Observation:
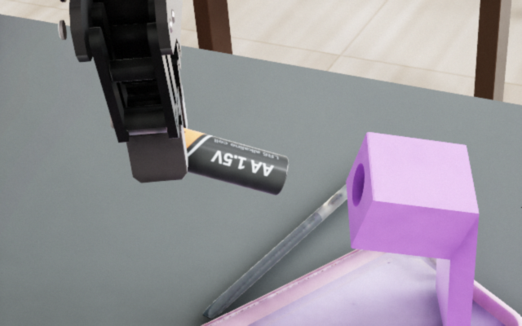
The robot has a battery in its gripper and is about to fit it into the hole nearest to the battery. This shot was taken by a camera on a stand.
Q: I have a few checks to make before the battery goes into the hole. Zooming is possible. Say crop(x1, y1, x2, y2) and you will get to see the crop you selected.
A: crop(100, 16, 410, 326)
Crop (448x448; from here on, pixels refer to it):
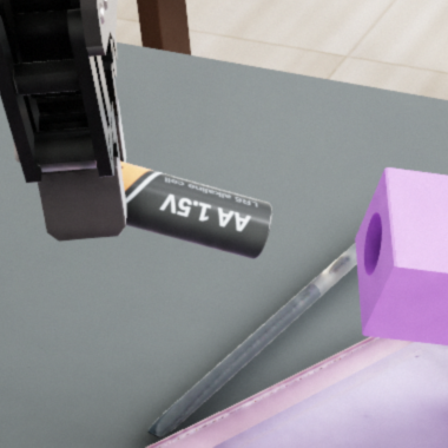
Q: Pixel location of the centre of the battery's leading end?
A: (263, 231)
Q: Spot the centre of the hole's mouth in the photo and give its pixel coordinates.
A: (372, 243)
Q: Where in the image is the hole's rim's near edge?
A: (381, 244)
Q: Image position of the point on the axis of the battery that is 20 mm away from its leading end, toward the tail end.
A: (184, 210)
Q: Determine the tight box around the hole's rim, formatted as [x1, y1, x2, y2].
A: [364, 212, 381, 275]
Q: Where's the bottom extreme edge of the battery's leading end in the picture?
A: (255, 259)
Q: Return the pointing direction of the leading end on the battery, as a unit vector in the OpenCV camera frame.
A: [0.94, 0.26, 0.24]
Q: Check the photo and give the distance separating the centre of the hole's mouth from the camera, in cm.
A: 32.2 cm
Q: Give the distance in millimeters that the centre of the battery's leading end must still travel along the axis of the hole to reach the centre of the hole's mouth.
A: 25 mm
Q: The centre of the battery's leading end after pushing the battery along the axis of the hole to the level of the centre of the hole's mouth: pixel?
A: (365, 244)
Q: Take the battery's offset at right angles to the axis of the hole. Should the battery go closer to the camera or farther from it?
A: Closer
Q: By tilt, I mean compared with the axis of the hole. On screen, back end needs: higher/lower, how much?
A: Lower, 7.8°
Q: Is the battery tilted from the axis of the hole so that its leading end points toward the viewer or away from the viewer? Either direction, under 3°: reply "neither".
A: away
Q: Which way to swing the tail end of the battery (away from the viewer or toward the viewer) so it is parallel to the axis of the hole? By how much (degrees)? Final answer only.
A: 5.9° away
